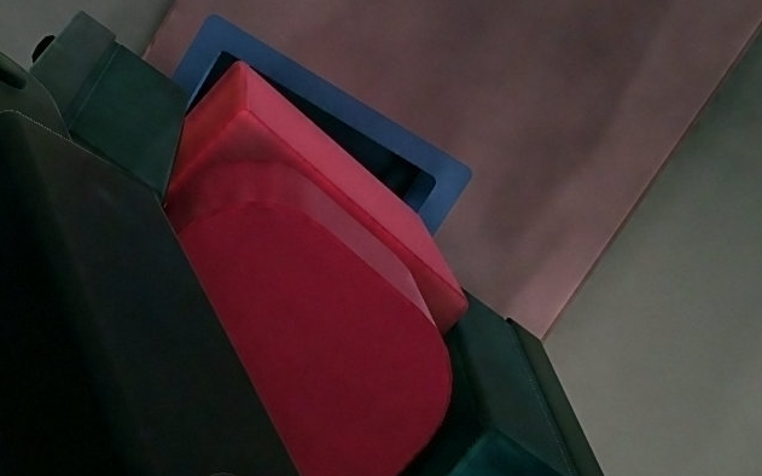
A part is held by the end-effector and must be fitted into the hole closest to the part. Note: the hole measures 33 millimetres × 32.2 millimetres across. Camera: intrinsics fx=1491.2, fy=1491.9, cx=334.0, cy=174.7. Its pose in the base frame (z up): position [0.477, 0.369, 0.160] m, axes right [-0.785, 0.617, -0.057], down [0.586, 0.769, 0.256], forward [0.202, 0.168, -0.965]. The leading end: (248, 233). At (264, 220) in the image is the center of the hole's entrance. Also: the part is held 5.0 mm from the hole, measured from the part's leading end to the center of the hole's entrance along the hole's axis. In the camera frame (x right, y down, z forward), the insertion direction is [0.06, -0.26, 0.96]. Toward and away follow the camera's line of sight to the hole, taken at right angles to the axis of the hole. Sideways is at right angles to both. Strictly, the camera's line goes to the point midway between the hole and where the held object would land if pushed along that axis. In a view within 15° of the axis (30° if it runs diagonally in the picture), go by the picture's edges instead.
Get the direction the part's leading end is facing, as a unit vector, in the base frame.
[0.14, -0.03, -0.99]

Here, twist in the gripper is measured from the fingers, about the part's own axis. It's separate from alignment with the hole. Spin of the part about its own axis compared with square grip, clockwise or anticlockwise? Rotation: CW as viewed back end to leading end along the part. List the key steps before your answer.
Across its leading end, its midline runs from (164, 325) to (332, 139)
Square in the fingers, that would run from (173, 332) to (323, 132)
So it's rolled about 5° clockwise
Answer: clockwise

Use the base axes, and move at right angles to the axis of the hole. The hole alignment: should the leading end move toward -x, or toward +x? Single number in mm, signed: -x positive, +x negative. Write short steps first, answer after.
Move to the right ≈ 1.4 mm, along [-0.52, 0.85, 0.00]
Move away from the viewer ≈ -0.7 mm, along [0.85, 0.52, 0.00]
x: 1.4 × -0.52 + -0.7 × 0.85 = -1.3 mm
Answer: 1.3

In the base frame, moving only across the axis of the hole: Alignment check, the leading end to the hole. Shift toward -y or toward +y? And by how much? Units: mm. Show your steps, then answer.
Move to the right ≈ 1.4 mm, along [-0.52, 0.85, 0.00]
Move away from the viewer ≈ -0.7 mm, along [0.85, 0.52, 0.00]
y: 1.4 × 0.85 + -0.7 × 0.52 = 0.8 mm
Answer: +y, 0.8 mm

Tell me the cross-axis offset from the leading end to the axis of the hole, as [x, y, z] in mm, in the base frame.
[-1.4, 0.8, 0.0]

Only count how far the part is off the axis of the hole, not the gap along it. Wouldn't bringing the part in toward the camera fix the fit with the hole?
Yes

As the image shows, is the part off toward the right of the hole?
No

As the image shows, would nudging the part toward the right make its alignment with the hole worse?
No

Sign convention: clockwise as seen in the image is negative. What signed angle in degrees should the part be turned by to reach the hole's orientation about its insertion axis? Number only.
11

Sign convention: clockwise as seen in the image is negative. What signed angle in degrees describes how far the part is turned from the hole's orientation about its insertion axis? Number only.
-11

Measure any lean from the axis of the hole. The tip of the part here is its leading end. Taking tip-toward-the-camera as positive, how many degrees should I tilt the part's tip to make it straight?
6 degrees

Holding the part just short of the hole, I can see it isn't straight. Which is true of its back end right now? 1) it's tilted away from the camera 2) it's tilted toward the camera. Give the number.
2
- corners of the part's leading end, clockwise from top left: (238, 56), (424, 219), (257, 401), (69, 247)
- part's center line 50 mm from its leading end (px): (257, 360)
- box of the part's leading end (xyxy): [69, 56, 424, 401]
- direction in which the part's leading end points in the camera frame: [-0.07, -0.20, 0.98]
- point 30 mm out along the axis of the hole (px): (236, 299)
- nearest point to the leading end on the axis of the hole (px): (260, 232)
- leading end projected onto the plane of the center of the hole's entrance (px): (252, 222)
